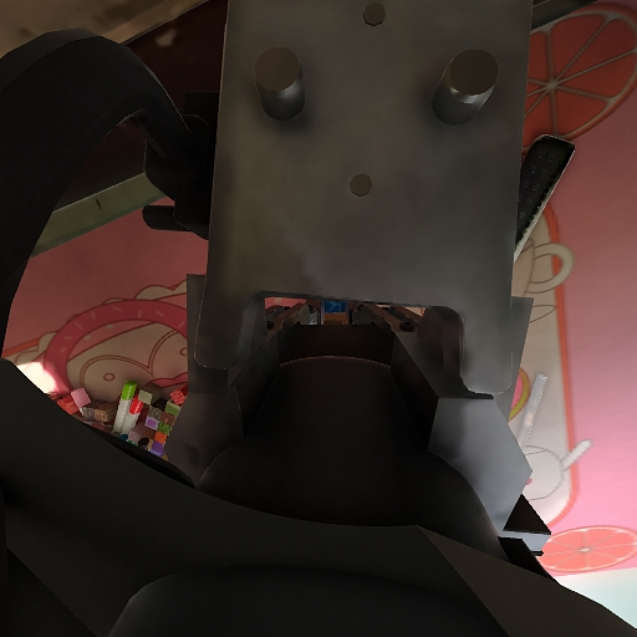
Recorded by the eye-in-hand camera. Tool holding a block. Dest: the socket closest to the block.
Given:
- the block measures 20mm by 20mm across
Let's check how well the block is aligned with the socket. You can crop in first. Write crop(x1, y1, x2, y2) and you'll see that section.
crop(290, 250, 420, 380)
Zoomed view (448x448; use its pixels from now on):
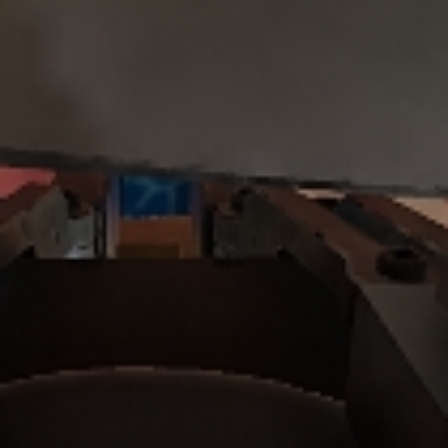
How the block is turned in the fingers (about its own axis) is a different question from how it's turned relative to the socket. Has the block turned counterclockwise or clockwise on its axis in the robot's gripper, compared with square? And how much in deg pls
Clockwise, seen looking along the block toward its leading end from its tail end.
Counterclockwise, 17.0 degrees
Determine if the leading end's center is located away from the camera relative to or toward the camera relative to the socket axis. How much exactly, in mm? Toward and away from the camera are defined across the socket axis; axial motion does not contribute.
Hard to tell from this view: somewhere between 24.0 mm toward and 4.0 mm toward. I'd look again from closer, or from another side.
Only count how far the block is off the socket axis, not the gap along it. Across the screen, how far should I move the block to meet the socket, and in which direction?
2.0 mm to the left
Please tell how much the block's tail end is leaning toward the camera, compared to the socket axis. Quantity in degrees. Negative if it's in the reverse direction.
1.0
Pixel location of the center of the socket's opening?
[142, 252]
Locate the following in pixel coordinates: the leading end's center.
[150, 210]
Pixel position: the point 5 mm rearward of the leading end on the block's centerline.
[150, 191]
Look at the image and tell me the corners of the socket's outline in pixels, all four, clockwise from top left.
[106, 243], [180, 243], [184, 263], [101, 263]
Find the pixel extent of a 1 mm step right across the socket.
3.5
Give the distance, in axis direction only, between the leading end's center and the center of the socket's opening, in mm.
13.6 mm
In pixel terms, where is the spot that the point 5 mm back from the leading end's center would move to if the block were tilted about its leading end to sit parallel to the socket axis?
[150, 191]
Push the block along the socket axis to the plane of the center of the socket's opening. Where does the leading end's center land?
[150, 259]
